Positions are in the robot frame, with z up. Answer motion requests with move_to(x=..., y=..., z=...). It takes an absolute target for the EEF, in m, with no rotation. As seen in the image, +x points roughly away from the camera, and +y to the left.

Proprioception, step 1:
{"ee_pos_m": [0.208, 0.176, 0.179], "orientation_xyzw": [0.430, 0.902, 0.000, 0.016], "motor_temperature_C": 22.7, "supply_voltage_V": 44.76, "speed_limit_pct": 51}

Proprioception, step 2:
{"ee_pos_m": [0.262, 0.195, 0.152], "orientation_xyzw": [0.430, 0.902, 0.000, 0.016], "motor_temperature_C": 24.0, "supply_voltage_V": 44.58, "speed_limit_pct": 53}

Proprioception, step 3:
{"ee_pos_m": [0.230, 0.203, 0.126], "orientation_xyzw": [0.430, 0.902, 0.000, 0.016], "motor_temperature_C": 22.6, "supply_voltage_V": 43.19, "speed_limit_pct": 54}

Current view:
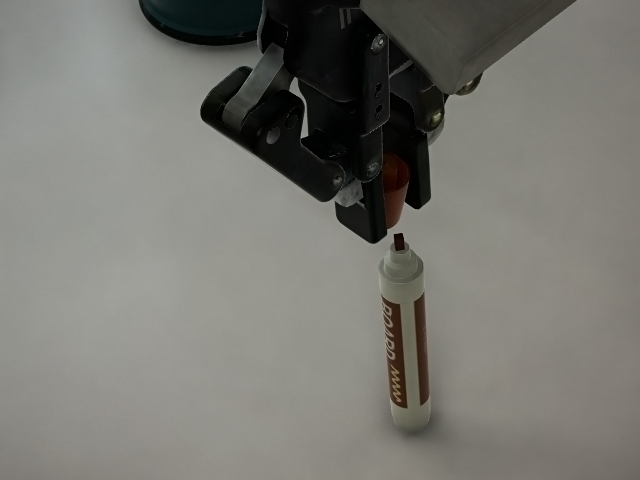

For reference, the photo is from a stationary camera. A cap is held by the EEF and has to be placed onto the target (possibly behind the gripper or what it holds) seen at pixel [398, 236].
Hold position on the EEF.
move_to(x=0.230, y=0.203, z=0.126)
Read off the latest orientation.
[0.430, 0.902, 0.000, 0.016]
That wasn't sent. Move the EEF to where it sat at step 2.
move_to(x=0.262, y=0.195, z=0.152)
